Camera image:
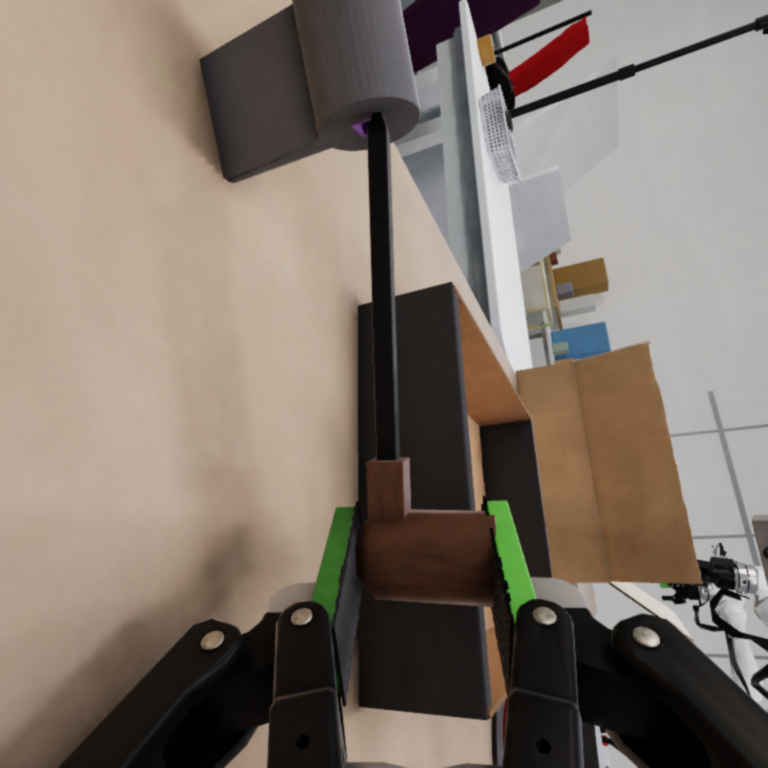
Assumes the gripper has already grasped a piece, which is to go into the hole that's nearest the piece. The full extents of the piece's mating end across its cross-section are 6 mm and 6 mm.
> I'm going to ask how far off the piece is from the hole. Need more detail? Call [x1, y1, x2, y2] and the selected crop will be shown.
[300, 70, 480, 250]
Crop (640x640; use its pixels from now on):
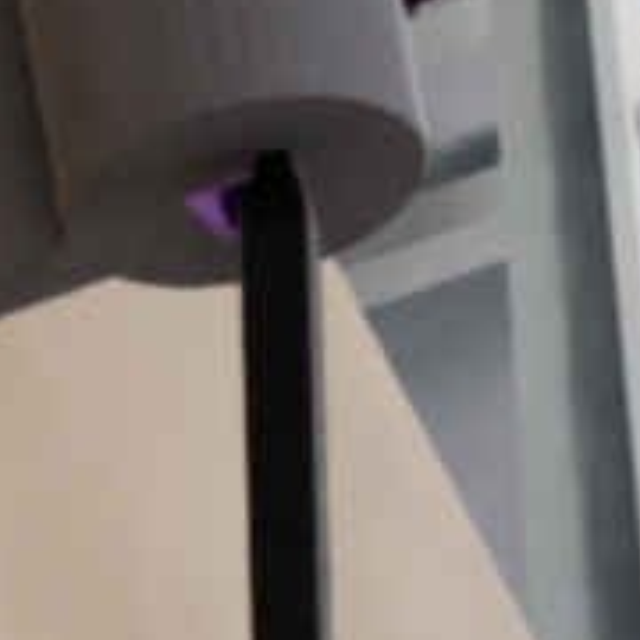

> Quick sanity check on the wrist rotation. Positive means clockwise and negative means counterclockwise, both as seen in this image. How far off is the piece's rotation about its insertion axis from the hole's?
9°

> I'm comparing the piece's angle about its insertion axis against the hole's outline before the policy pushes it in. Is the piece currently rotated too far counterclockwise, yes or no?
No.

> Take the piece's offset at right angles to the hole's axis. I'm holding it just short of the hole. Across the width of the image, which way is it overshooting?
To the right.

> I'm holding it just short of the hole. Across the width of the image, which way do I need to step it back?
To the left.

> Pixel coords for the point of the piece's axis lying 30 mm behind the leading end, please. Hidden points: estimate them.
[288, 499]

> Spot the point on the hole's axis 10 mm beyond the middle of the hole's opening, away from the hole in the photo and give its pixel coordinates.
[268, 311]

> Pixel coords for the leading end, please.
[277, 157]

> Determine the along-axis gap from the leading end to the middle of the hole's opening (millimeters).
0.6 mm

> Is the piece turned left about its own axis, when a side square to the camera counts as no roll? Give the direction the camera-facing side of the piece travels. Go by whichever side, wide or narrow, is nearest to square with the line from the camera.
Yes

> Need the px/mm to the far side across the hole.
5.3

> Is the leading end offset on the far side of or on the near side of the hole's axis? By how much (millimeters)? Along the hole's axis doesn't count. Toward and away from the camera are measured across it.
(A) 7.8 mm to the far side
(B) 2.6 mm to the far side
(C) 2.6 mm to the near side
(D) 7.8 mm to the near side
D

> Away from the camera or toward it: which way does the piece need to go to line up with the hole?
away

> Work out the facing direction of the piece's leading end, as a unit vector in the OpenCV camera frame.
[-0.03, -1.00, 0.03]

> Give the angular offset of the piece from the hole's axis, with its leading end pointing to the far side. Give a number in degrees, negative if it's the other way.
5

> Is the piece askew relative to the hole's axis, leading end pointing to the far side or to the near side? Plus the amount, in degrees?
Far side, 5°

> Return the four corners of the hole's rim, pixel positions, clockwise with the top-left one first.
[193, 200], [270, 169], [300, 202], [227, 231]

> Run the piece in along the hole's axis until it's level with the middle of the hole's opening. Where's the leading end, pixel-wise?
[276, 150]

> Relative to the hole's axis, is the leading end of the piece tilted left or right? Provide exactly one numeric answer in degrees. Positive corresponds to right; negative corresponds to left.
9

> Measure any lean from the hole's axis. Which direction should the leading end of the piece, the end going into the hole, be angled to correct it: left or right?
left
